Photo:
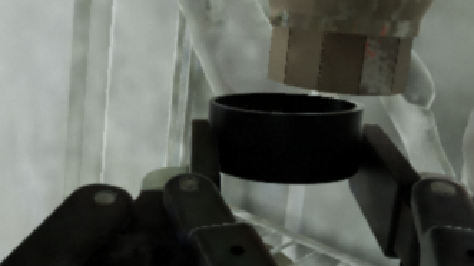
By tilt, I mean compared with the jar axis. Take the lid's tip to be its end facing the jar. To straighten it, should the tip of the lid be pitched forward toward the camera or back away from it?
The tip should be pitched forward toward the camera.
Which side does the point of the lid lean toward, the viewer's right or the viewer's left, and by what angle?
The viewer's left, 5°
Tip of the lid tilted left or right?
Left
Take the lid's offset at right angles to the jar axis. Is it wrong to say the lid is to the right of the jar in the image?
Yes
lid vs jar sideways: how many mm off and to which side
13 mm, left
